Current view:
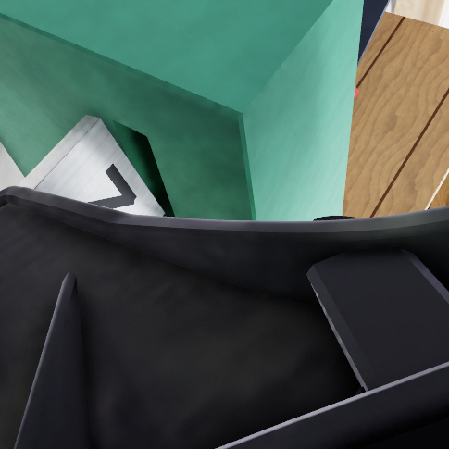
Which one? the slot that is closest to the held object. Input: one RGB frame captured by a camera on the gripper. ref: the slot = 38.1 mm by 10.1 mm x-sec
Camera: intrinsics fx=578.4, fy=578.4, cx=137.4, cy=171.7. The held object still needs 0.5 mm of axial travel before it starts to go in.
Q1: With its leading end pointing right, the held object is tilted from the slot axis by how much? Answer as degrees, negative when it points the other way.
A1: +1
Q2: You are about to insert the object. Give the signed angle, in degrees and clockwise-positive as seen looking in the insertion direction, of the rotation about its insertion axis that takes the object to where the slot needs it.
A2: +19°
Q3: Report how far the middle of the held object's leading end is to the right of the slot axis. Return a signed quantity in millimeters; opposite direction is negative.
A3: -5
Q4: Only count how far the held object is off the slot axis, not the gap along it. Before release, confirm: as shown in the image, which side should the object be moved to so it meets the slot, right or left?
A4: Right
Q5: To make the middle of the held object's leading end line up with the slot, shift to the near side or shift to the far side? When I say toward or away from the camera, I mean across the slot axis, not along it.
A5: Near side
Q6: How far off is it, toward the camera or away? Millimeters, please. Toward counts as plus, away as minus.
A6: -2 mm
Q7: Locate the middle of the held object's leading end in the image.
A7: (128, 166)
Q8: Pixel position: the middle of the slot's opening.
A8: (148, 176)
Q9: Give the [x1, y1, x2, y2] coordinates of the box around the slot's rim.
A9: [112, 119, 178, 225]
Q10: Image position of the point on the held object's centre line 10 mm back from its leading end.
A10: (102, 195)
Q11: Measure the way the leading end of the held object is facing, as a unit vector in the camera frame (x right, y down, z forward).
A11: [0.62, -0.71, 0.34]
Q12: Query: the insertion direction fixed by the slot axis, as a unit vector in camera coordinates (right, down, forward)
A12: [0.61, -0.72, 0.34]
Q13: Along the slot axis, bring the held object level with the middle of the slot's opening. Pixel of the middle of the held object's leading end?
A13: (129, 164)
